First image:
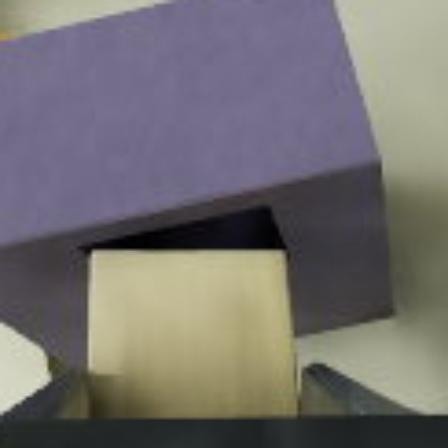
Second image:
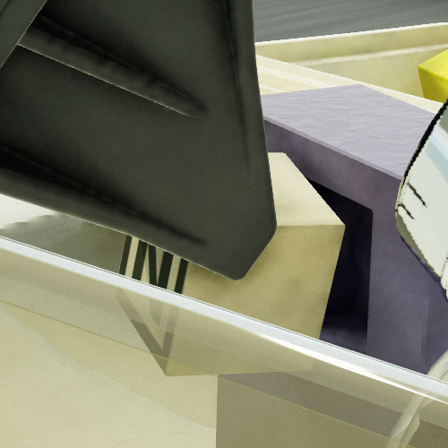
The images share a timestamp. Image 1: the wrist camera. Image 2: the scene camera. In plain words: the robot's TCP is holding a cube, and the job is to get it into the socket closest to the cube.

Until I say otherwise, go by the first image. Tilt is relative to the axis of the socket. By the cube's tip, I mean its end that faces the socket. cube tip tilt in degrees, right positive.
8

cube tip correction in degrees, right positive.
-8

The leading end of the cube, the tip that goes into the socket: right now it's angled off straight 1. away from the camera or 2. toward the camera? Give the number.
1

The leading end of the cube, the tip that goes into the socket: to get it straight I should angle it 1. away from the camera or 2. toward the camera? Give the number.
2

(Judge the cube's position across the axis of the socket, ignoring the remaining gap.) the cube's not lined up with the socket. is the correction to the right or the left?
to the right

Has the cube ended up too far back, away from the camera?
No

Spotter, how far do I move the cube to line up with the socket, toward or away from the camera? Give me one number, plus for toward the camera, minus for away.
-2 mm

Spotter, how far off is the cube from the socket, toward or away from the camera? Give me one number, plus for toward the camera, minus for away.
+2 mm
